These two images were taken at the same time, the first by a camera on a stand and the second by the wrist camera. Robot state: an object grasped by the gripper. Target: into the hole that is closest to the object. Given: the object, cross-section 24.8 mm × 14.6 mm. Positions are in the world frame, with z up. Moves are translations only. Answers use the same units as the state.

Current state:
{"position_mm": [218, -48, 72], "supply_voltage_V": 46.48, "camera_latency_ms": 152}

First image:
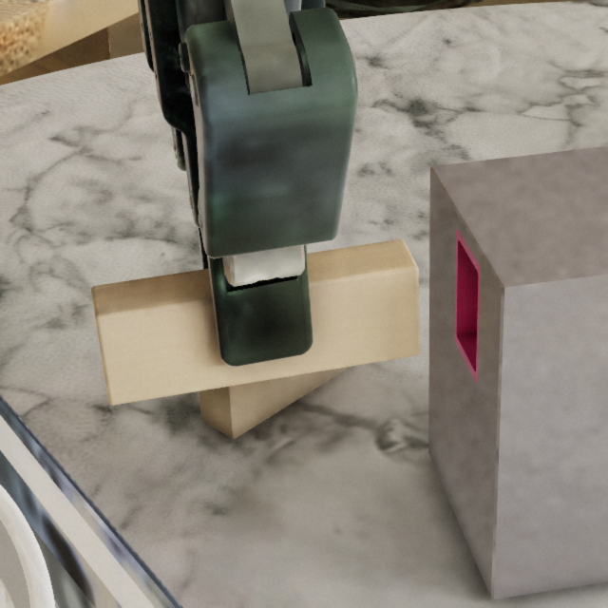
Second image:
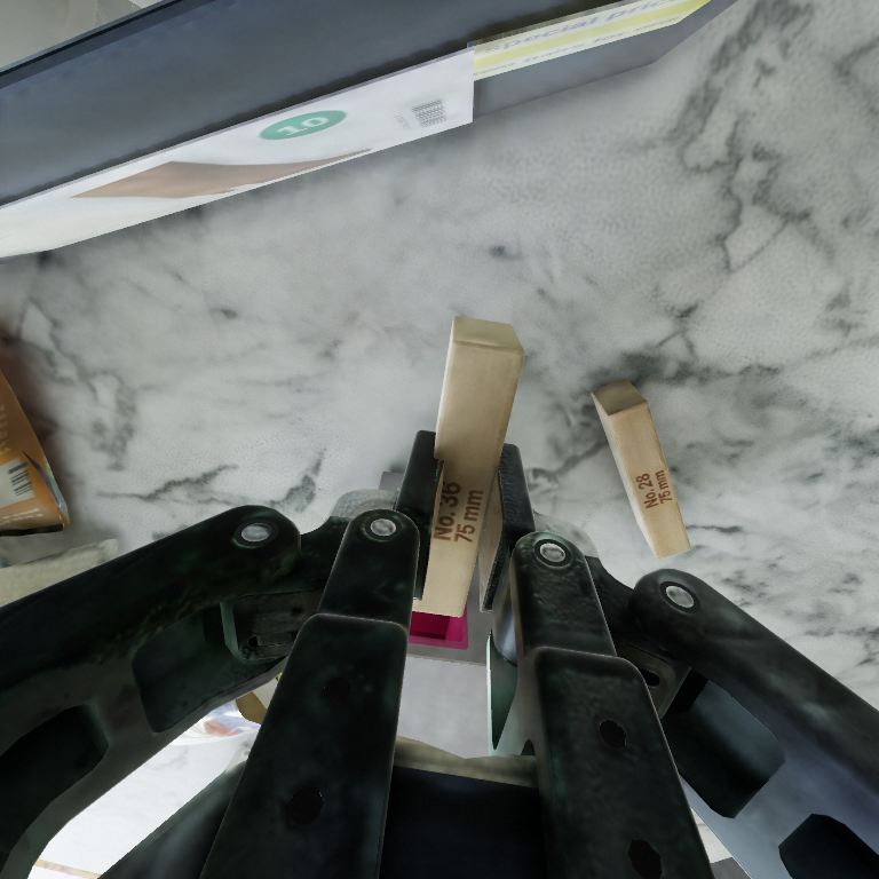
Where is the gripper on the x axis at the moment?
218 mm
